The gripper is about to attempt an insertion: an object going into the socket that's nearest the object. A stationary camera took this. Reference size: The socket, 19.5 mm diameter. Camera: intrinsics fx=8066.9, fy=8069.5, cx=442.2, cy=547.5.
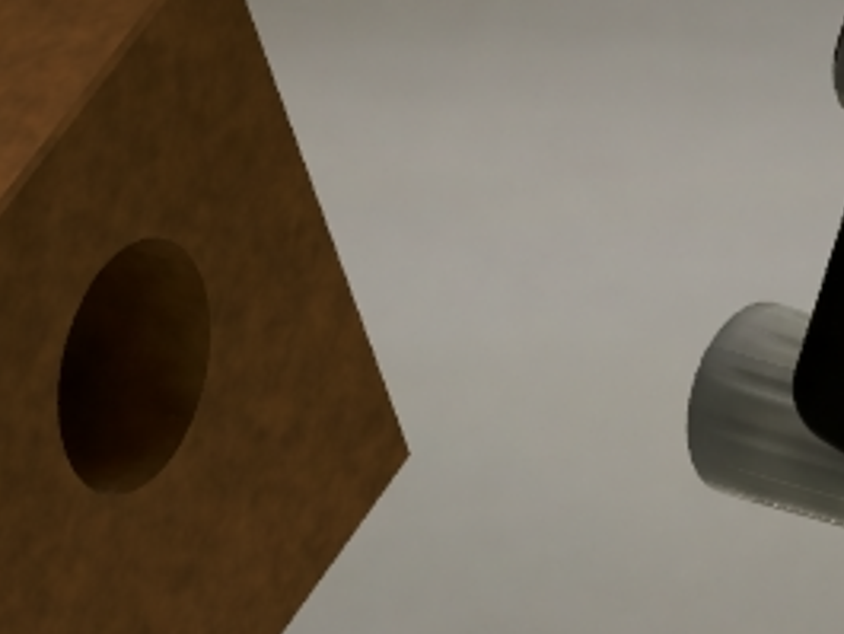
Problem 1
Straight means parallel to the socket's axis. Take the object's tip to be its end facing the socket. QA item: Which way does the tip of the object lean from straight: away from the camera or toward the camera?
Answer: The tip leans 6° away from the camera.
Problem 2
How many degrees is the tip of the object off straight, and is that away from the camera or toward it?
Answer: 6°, away from the camera
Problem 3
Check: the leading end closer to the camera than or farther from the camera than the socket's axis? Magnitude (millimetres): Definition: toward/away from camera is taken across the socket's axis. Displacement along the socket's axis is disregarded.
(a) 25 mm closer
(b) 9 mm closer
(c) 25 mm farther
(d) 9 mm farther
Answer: d
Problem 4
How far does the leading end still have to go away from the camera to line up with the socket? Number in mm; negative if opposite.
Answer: -9
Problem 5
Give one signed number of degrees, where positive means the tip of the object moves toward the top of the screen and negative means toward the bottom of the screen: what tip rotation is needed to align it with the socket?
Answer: -3
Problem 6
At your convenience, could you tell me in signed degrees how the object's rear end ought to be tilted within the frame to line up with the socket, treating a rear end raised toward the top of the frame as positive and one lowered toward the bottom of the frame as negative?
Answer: +3°
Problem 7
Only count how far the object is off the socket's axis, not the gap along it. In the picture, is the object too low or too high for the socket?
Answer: It's too high in the picture.
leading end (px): (745, 397)
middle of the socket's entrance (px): (135, 366)
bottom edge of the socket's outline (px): (105, 495)
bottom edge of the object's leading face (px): (719, 493)
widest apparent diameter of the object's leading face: 198 px
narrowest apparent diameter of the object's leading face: 113 px
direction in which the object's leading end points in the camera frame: [-0.77, -0.24, 0.60]
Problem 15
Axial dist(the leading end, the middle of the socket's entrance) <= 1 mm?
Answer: no
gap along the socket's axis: 46 mm
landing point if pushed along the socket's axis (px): (223, 279)
